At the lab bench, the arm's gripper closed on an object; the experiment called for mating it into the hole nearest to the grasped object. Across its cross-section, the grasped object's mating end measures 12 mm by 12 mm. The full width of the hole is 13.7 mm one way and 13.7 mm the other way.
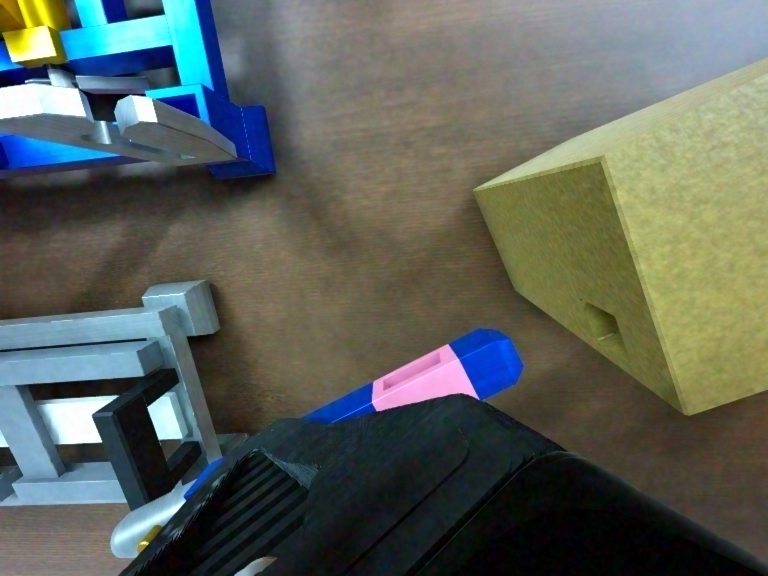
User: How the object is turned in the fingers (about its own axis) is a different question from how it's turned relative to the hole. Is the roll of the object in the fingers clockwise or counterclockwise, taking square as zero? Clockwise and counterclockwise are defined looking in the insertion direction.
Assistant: Counterclockwise

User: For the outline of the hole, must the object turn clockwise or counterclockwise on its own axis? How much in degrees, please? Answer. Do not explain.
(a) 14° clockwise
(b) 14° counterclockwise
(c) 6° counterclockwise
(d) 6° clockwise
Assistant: d

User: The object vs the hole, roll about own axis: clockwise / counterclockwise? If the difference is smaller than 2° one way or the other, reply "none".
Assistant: Counterclockwise

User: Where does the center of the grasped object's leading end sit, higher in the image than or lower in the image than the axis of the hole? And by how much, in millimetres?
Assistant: Higher, 5 mm

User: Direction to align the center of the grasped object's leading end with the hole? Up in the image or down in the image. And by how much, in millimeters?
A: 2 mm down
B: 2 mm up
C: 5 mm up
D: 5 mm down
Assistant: D

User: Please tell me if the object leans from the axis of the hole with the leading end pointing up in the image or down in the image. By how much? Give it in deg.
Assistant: Up, 4°

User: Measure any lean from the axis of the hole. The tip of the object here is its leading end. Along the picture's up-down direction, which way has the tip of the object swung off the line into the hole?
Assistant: Upward

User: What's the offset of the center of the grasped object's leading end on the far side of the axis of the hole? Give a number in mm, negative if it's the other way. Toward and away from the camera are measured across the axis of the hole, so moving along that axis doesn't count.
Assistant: -5

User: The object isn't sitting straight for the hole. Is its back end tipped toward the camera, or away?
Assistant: Toward

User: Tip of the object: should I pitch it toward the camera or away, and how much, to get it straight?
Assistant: Toward, 6°

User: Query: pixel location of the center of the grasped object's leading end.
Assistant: [510, 347]

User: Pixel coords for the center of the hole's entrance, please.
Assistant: [604, 329]

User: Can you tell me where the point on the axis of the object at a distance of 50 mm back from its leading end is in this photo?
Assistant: [338, 432]

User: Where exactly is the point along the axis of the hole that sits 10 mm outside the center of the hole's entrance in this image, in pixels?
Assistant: [564, 345]

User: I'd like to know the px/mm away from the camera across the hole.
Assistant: 1.6

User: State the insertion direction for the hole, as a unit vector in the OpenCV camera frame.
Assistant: [0.89, -0.43, -0.17]

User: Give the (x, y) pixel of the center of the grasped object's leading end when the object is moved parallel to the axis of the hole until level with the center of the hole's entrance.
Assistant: [600, 310]
